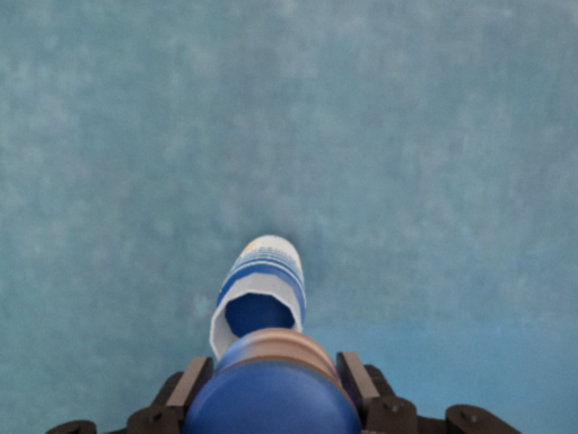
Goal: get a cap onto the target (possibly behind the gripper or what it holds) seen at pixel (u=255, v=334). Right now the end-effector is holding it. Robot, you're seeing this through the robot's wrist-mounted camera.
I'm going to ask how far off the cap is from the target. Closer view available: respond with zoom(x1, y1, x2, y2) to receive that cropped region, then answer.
zoom(130, 164, 400, 434)
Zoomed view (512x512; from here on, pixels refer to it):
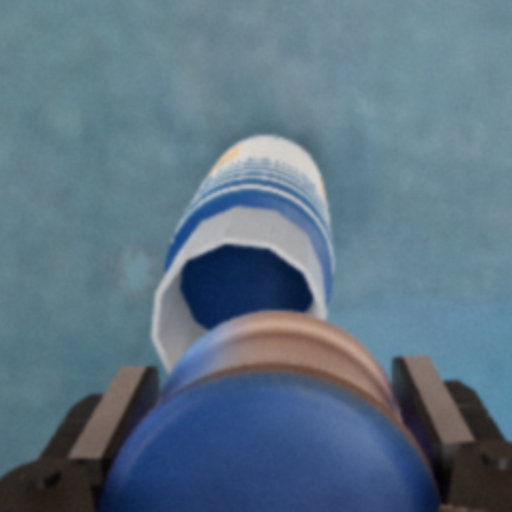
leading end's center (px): (277, 436)
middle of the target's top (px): (239, 323)
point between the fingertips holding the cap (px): (276, 419)
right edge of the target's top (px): (326, 334)
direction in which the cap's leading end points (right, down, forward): [0.00, 0.02, 1.00]
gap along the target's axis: 33.0 mm
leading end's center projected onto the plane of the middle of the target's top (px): (281, 363)

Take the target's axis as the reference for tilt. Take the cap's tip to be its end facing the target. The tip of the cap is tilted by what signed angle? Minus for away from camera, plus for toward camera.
-4.8°

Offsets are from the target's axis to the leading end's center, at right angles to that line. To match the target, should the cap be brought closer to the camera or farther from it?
Closer
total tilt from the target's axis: 4.9 degrees
